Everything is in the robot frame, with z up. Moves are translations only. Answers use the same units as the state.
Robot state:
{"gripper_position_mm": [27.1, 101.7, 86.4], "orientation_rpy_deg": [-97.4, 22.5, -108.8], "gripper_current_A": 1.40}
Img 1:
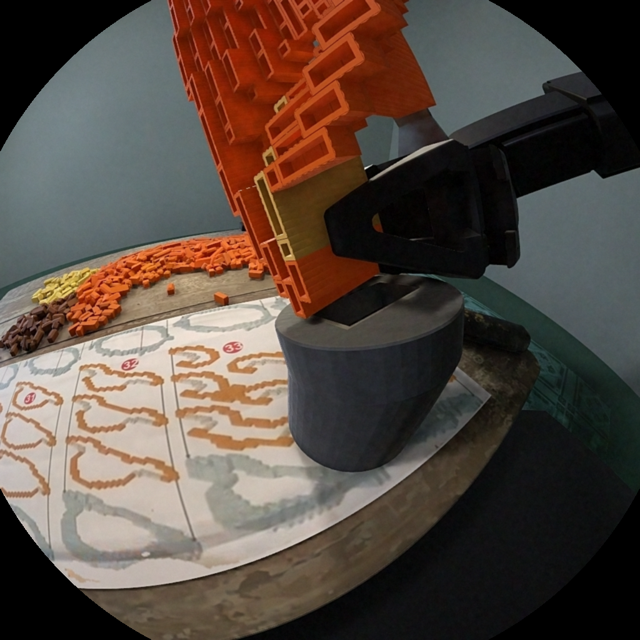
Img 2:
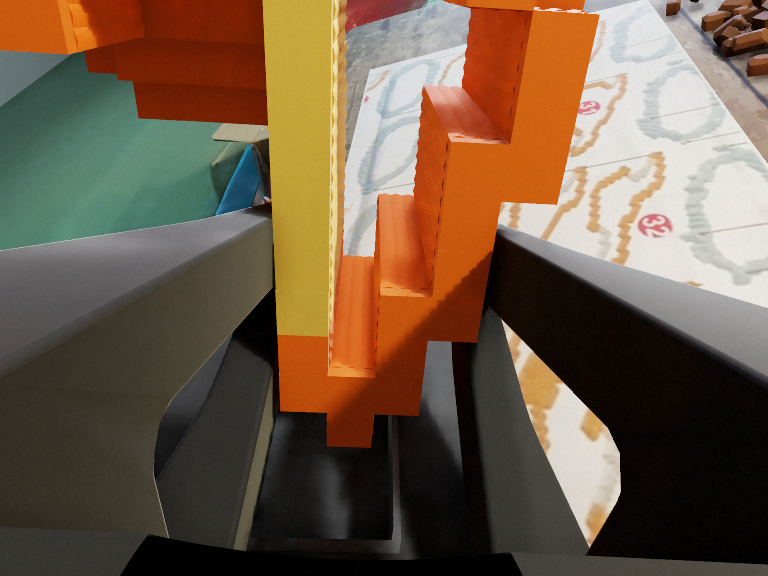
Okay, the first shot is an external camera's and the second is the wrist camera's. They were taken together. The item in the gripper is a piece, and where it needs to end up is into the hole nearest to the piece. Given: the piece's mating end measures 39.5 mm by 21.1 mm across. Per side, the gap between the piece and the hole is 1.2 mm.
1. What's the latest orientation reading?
[-97.4, 22.5, -108.8]
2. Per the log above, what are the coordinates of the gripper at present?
[27.1, 101.7, 86.4]
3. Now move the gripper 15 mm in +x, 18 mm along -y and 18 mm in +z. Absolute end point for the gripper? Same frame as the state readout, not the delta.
[42.1, 83.7, 104.4]
